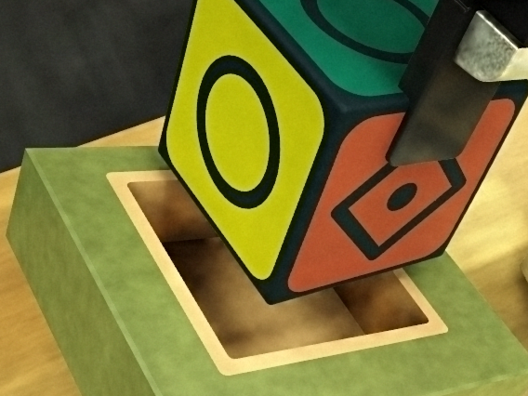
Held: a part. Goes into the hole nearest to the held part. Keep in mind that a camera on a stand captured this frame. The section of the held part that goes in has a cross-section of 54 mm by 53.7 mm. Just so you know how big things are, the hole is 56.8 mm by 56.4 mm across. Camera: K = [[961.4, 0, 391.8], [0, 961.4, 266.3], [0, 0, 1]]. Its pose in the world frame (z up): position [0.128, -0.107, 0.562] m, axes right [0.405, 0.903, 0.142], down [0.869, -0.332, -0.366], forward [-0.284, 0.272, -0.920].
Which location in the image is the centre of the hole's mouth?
(280,253)
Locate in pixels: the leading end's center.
(302,205)
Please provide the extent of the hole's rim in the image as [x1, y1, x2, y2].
[124, 173, 431, 360]
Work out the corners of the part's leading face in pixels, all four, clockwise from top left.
(154,150), (329,123), (444,257), (267,309)
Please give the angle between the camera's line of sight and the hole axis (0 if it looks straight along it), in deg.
53 degrees
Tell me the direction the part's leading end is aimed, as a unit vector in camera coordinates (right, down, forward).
[-0.33, 0.69, 0.64]
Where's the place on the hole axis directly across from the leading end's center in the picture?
(288,235)
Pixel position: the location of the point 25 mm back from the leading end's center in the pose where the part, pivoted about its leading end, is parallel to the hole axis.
(339,124)
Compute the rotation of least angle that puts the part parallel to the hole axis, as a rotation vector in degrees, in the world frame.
[-5, -2, -1]
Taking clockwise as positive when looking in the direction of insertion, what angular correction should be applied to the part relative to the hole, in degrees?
4°
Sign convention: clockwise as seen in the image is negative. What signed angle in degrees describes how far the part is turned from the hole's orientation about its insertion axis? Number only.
4
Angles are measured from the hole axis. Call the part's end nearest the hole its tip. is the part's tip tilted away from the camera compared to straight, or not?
yes
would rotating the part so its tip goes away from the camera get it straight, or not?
no
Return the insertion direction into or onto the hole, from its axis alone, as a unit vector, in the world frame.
[0.30, -0.44, -0.85]
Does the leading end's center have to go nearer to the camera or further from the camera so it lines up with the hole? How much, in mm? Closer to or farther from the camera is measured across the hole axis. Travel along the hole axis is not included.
nearer, 14 mm
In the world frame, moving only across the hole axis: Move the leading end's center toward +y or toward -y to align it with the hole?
-y
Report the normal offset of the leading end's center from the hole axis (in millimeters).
14 mm
